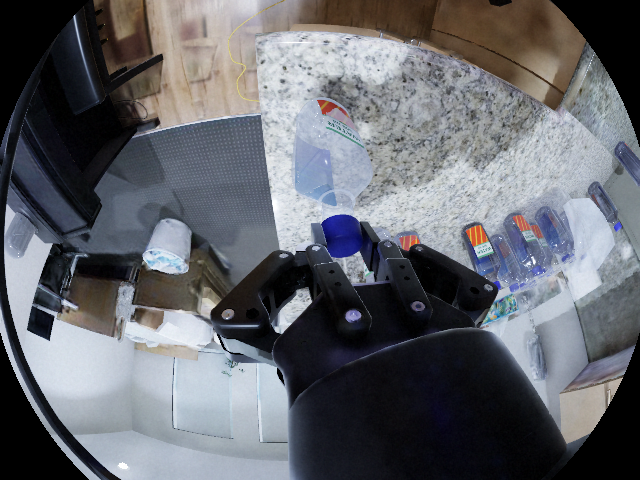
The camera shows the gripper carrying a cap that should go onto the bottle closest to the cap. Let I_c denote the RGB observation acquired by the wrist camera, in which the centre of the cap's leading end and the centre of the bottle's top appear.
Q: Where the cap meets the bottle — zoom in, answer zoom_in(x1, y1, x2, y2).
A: zoom_in(290, 180, 390, 280)
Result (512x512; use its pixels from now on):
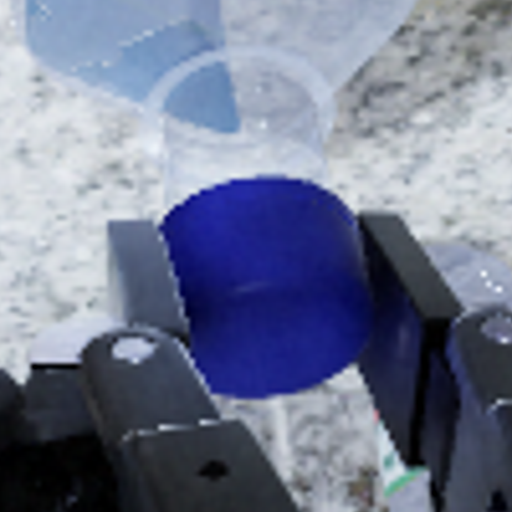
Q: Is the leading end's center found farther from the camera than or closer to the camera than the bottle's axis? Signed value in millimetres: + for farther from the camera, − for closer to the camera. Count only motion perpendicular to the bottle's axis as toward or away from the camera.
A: 2.0
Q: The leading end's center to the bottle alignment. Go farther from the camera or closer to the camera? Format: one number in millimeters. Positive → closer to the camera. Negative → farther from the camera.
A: 2.0
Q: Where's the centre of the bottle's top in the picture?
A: (246, 193)
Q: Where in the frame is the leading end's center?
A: (253, 245)
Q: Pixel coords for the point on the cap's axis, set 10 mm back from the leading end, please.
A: (262, 300)
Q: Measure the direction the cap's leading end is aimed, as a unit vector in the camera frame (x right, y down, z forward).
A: [-0.08, -0.79, 0.60]
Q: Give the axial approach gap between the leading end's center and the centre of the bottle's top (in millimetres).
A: 8.2
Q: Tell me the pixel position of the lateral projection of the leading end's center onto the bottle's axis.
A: (253, 237)
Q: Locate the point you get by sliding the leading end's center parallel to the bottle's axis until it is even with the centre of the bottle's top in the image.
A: (246, 201)
